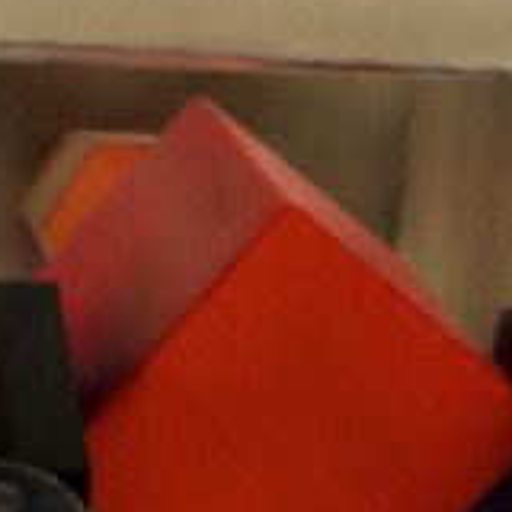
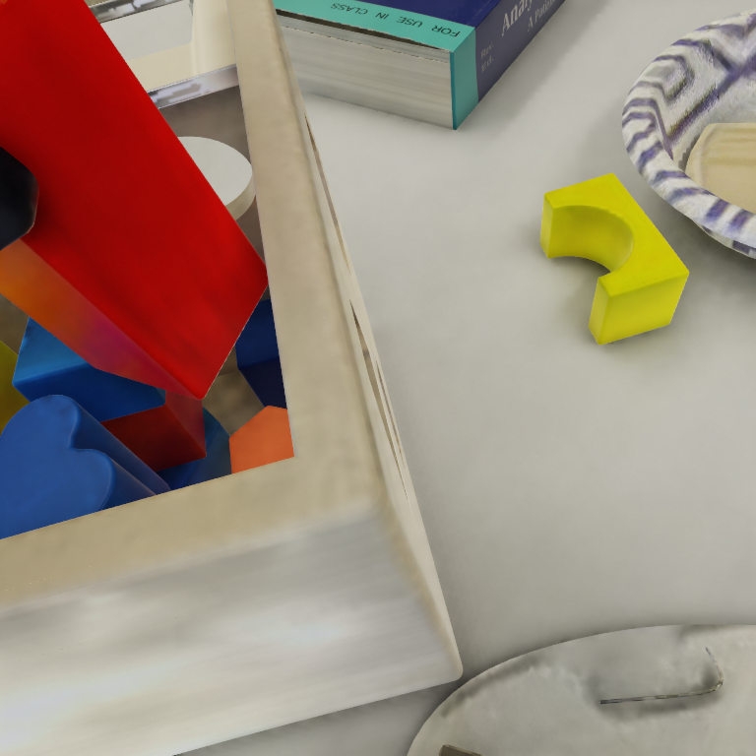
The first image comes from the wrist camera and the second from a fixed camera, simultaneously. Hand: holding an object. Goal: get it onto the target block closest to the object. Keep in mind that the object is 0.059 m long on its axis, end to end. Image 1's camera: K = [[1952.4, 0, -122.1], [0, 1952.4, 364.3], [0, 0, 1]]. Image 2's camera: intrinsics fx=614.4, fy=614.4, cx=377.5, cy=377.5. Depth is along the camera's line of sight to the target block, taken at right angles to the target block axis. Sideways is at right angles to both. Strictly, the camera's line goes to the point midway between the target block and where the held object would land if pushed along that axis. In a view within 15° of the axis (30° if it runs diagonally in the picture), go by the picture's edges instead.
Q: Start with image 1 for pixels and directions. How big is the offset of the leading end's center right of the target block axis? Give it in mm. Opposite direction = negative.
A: 0

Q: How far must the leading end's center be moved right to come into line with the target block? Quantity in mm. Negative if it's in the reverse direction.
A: 0

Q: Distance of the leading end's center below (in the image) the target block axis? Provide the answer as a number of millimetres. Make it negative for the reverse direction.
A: 0

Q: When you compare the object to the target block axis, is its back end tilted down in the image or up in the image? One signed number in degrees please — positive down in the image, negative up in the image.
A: 7.5

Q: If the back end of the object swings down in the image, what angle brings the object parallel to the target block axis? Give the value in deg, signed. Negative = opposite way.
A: -7.5
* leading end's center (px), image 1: x=207, y=275
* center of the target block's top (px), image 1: x=145, y=234
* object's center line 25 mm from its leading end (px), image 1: x=243, y=336
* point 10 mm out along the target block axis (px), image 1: x=155, y=240
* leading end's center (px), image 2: x=185, y=323
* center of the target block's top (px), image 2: x=272, y=446
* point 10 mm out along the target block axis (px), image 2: x=260, y=429
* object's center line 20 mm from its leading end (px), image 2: x=119, y=255
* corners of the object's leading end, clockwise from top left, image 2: x=169, y=257, x=278, y=275, x=203, y=403, x=93, y=369
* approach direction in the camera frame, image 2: [0.18, 0.53, 0.83]
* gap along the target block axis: 54 mm
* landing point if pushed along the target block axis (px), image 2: x=273, y=445
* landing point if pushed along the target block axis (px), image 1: x=144, y=233

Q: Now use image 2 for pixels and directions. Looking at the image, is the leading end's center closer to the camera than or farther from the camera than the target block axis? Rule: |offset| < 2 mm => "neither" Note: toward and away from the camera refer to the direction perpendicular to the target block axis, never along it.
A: neither
